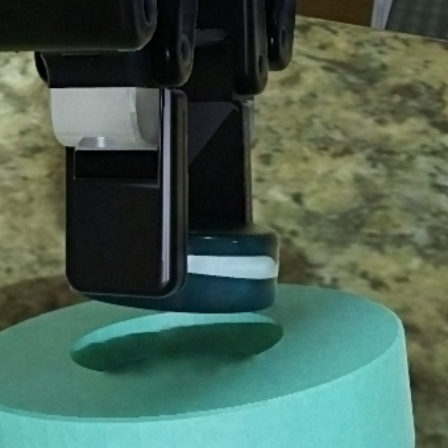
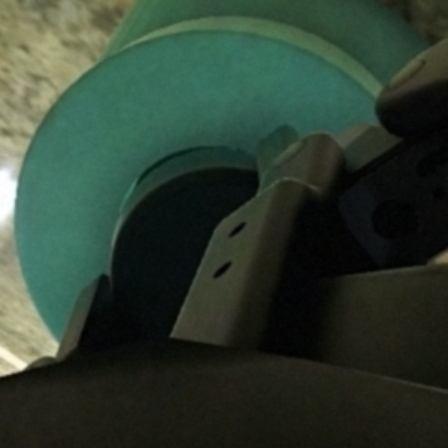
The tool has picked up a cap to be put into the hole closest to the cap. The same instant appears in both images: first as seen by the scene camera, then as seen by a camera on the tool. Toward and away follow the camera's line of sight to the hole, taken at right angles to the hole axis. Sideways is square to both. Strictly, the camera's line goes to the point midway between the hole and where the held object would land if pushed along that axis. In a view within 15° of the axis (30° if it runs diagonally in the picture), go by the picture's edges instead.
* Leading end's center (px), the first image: (171, 295)
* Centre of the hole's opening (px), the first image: (175, 340)
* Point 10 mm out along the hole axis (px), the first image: (169, 290)
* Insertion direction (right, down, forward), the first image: [0.13, 0.99, 0.11]
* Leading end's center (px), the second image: (217, 249)
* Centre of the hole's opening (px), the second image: (215, 245)
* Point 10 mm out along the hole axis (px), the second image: (207, 263)
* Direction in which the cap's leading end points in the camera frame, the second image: [-0.02, -0.35, 0.94]
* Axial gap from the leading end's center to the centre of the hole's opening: 8.3 mm
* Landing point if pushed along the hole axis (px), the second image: (223, 234)
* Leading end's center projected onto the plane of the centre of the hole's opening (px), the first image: (176, 335)
